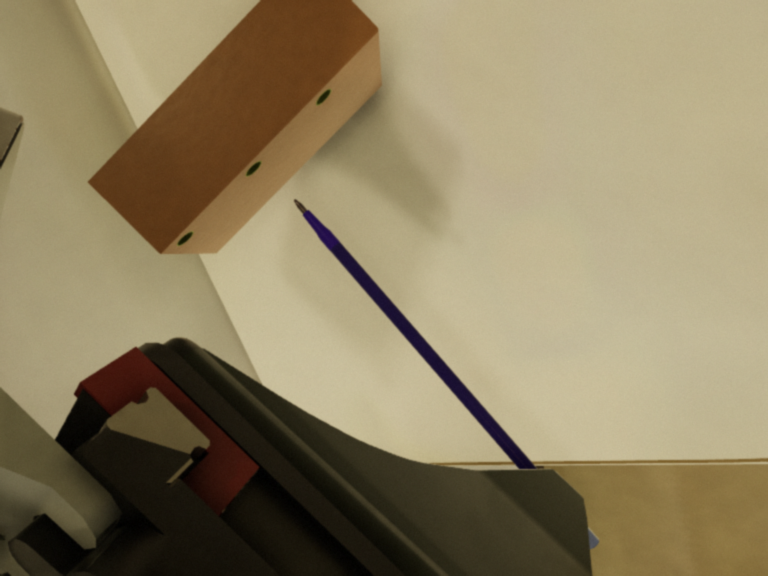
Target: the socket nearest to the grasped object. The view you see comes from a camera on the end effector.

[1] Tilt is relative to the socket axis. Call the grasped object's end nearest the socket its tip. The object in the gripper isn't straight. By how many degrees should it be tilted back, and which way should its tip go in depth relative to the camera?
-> 8°, tip toward the camera
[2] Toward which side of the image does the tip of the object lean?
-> Right
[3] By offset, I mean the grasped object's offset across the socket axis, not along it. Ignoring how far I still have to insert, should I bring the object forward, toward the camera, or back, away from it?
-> I should bring it forward.
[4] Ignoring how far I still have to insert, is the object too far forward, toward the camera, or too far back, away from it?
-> It's too far back.
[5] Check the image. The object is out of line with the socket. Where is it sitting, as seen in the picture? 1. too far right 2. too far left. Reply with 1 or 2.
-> 1
